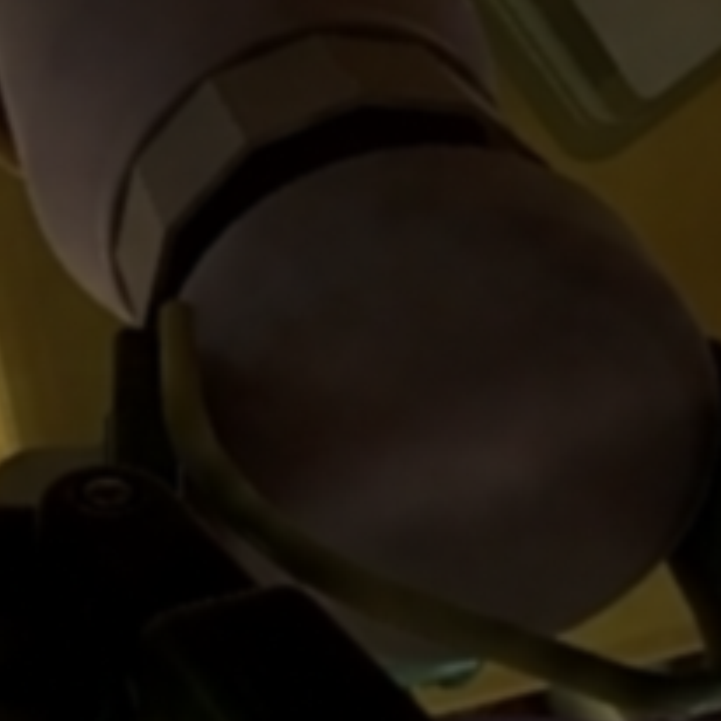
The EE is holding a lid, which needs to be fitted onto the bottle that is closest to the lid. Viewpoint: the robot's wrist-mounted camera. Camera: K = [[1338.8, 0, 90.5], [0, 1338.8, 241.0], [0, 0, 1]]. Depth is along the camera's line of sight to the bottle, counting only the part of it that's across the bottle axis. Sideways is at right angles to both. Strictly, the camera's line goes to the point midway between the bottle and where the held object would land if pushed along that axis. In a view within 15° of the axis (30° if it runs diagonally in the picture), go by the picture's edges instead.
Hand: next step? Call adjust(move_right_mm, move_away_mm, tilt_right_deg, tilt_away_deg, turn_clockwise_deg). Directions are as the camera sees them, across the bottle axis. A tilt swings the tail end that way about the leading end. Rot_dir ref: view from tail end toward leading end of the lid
adjust(-0.2, -7.9, 8, 9, 0)
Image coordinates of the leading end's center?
(410, 373)
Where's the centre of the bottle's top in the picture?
(358, 293)
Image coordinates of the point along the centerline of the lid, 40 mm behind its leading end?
(491, 612)
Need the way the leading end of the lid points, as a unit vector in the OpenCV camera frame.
[0.03, -0.46, 0.89]
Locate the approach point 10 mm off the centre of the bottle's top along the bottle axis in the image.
(387, 341)
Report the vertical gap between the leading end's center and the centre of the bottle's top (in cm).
0.81 cm
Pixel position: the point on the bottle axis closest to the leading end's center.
(382, 331)
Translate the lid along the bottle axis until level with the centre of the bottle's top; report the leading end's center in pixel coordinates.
(386, 335)
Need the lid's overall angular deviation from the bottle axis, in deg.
12°
